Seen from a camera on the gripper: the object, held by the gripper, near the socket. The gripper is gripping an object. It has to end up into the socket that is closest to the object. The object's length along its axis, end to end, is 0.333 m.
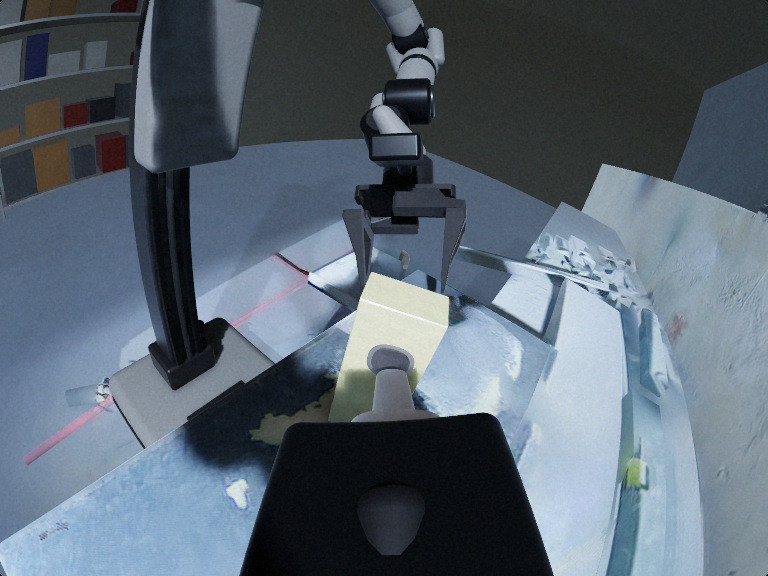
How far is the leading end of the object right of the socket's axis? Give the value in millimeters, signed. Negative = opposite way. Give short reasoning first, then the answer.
Leading end at (391, 376), socket at (390, 362)
Gap along the axis ≈ 7.8 mm
Pushed straight in, it lands at (393, 366)
Its miss has a component of 4.0 px right
Scale that way ≈ 1.81 px/mm
Offset = 4.0 / 1.81 = 2.2 mm
Final answer: 2.2
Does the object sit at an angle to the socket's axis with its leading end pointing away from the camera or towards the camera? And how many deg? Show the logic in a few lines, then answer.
If it were straight, the object would be seen about 48° from end-on
It's seen about 61° from end-on
Its tail end leans 61 - 48 = 13° away from the camera, so its leading end points towards the camera
Final answer: 13° towards
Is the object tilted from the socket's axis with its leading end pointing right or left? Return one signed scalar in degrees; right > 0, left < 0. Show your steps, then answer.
Leading end at (391, 376)
10 mm back along its center line: (392, 393)
If it were straight, that would be at (388, 390)
The difference has a component of 4.6 px right
At about 1.93 px/mm, that's 4.6 / 1.93 = 2.4 mm
Its tail end leans asin(2.4 / 10) = 14° that way, so its leading end points left
Final answer: -14
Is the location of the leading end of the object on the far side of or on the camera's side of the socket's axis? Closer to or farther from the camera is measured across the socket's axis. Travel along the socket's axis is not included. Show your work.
Leading end at (391, 376), socket at (390, 362)
Gap along the axis ≈ 7.8 mm
Pushed straight in, it lands at (393, 366)
Its miss has a component of 2.9 px away from the camera
Scale that way ≈ 1.26 px/mm
Offset = 2.9 / 1.26 = 2.3 mm
Final answer: far side
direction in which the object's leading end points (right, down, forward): [-0.04, -0.71, 0.71]
